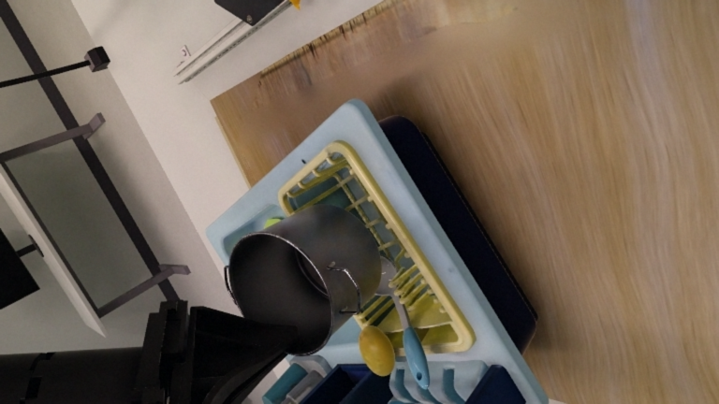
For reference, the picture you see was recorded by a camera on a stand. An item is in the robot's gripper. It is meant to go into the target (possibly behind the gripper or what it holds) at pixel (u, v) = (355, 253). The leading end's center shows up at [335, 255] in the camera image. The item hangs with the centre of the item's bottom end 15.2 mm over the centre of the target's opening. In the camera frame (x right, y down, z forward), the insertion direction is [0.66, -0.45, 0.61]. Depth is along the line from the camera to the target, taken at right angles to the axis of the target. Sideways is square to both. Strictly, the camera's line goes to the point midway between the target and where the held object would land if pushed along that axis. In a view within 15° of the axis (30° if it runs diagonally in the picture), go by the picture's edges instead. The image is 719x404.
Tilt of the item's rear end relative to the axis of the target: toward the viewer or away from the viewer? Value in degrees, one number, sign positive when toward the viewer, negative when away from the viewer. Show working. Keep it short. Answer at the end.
If it were straight, the item would be seen about 59° from end-on
It's seen about 43° from end-on
Its rear end leans 59 - 43 = 16° toward the viewer, so its leading end points away from the viewer
Answer: 16

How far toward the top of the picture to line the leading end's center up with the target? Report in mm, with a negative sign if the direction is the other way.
-9.3

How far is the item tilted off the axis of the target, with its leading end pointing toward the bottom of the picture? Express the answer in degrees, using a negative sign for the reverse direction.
1
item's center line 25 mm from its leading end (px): [317, 267]
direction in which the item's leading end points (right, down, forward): [0.52, -0.30, 0.80]
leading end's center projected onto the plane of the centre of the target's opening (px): [347, 245]
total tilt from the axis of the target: 16°
